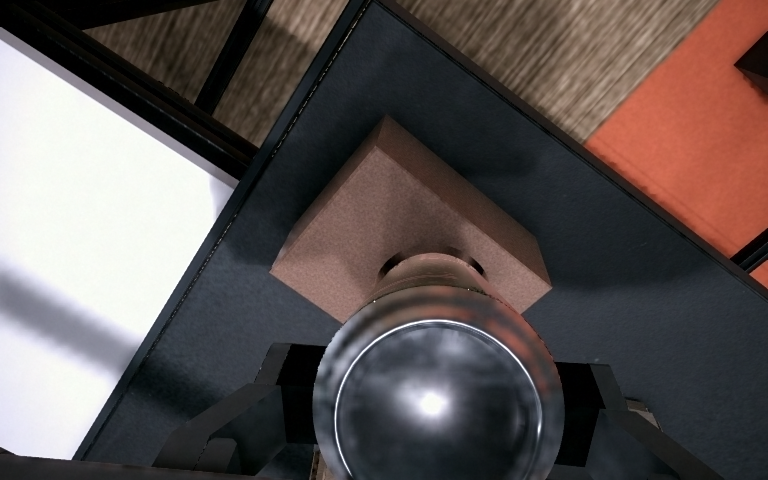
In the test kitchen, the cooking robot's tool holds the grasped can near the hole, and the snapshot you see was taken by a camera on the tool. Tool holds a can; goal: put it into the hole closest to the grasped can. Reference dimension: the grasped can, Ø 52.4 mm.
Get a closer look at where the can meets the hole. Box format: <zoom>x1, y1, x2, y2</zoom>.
<zoom>280, 150, 610, 480</zoom>
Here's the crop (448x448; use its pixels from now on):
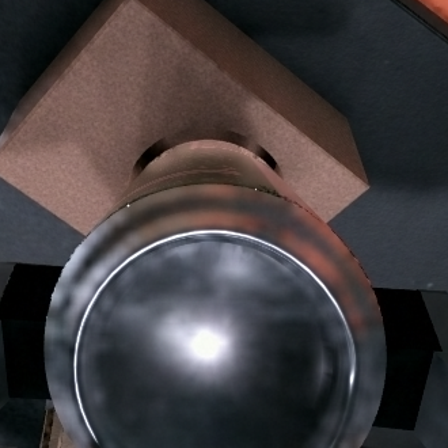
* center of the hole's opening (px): (206, 197)
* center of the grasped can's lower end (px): (207, 219)
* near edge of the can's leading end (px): (208, 139)
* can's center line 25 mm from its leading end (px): (208, 233)
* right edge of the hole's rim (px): (286, 200)
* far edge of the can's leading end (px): (206, 298)
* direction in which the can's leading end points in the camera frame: [0.08, -0.03, 1.00]
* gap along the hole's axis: 12.0 mm
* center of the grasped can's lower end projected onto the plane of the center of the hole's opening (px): (208, 198)
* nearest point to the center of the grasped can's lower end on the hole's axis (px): (205, 218)
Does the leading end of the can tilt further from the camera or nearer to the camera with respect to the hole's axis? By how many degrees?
26° further
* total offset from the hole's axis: 0.7 mm
